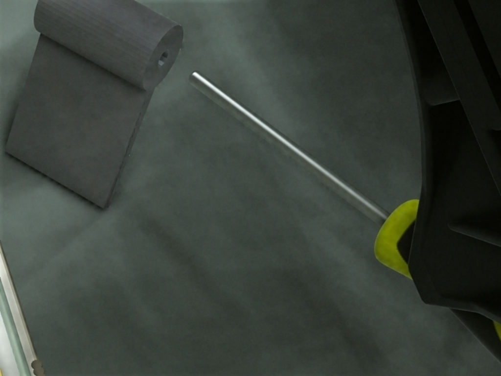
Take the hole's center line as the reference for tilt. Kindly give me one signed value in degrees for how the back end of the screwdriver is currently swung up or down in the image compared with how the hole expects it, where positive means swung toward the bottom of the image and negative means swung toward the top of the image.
+7.0°

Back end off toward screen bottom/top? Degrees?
Toward screen bottom, 7.0°

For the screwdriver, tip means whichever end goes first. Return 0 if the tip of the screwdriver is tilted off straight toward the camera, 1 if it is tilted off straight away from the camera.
1

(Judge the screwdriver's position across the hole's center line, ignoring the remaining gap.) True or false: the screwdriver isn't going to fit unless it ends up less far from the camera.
True

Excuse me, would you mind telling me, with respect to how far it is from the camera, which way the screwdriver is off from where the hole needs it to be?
Too far from the camera

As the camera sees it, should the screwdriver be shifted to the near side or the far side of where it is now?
the near side
